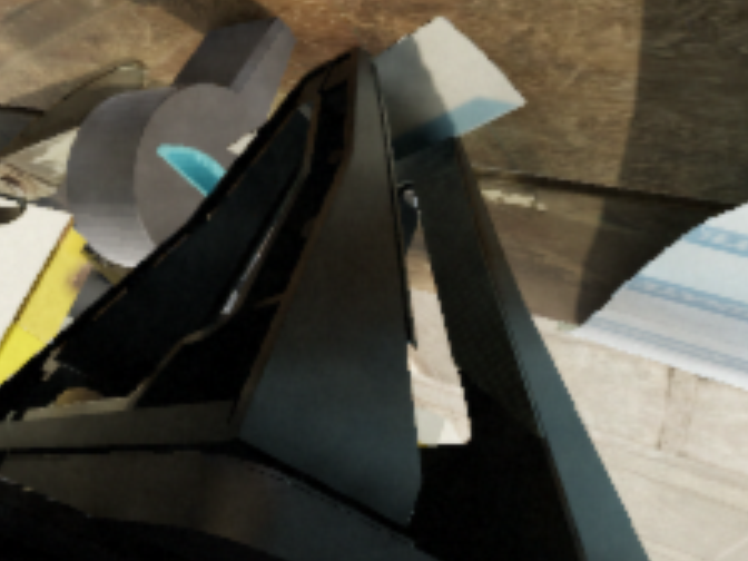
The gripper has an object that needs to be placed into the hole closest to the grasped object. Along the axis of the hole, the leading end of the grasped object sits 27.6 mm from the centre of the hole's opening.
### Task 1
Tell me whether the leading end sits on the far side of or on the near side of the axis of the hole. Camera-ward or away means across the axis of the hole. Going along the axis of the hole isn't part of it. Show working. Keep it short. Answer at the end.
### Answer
Leading end at (270, 176), hole at (211, 179)
Gap along the axis ≈ 27.6 mm
Pushed straight in, it lands at (181, 176)
Its miss has a component of 29.9 px to the near side
Scale that way ≈ 3.3 px/mm
Offset = 29.9 / 3.3 = 9.1 mm
=> Near side

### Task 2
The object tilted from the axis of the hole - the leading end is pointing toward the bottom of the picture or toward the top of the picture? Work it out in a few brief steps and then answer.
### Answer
Leading end at (270, 176)
50 mm back along its center line: (484, 57)
If it were straight, that would be at (506, 174)
The difference has a component of 117.9 px toward the top of the picture
At about 6.45 px/mm, that's 117.9 / 6.45 = 18.3 mm
Its tail end leans asin(18.3 / 50) = 21° that way, so its leading end points toward the bottom of the picture
=> Down
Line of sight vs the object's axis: 50 degrees
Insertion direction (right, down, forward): [-0.70, 0.00, 0.71]
